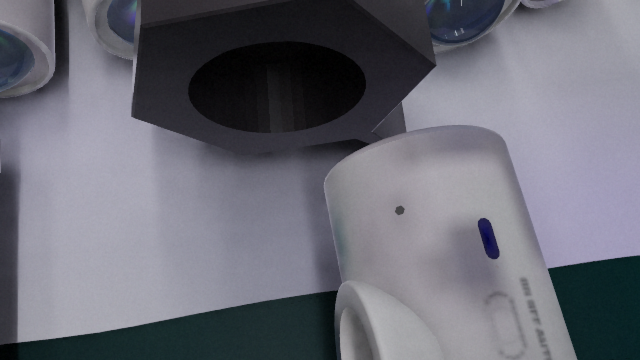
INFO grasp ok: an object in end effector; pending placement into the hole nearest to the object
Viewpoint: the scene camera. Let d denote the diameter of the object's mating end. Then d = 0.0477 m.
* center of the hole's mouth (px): (278, 93)
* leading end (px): (412, 165)
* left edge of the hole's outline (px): (192, 104)
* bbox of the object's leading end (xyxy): [322, 122, 503, 198]
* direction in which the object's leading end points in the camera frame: [-0.17, -0.92, 0.35]
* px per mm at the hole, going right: 3.6
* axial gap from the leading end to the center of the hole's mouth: 25 mm
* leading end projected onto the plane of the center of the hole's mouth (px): (398, 84)
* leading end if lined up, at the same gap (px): (284, 176)
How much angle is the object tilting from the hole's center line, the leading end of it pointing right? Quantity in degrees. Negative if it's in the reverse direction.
-5
